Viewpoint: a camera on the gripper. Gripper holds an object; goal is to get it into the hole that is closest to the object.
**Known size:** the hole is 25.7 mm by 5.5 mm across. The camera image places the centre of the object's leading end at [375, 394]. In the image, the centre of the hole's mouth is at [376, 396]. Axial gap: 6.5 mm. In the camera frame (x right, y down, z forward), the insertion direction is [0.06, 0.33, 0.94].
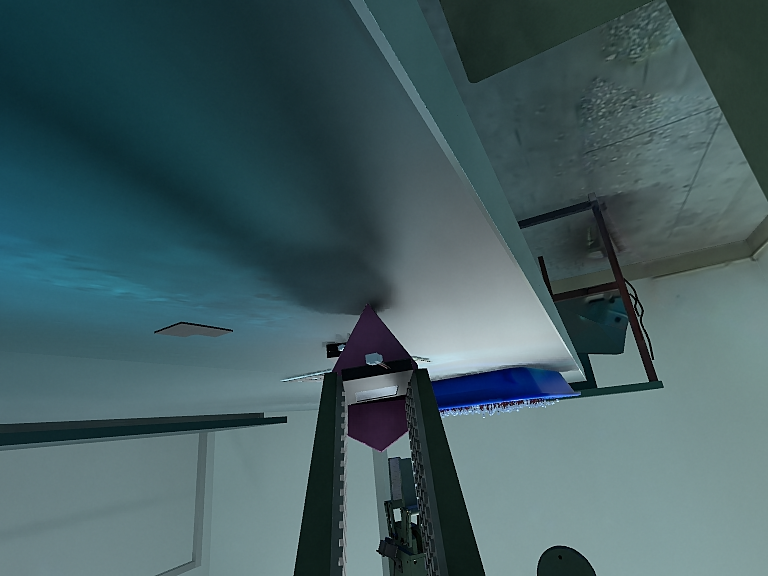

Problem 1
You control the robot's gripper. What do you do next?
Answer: Tilt the object's rear end 6° left and 12° toward the bottom of the picture, pivoting on its leading end. Turn it 5° clockwise, as seen from its rear end. Then guide it straight in.
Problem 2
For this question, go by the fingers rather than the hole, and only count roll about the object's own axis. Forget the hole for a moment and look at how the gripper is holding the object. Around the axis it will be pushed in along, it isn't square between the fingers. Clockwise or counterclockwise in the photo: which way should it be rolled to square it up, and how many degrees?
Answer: clockwise, 7 degrees
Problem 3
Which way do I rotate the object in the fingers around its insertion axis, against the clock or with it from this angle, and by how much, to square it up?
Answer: With the clock, 7°
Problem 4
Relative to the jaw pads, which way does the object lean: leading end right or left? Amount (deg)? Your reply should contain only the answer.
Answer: 0°
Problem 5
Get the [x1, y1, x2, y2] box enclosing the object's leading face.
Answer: [345, 384, 405, 404]
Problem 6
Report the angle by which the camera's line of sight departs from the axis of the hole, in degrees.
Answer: 6
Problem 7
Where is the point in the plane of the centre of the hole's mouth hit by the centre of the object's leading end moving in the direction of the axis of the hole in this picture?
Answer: [376, 395]
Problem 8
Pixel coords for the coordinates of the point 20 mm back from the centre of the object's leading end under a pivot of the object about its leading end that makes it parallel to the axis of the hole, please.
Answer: [370, 391]
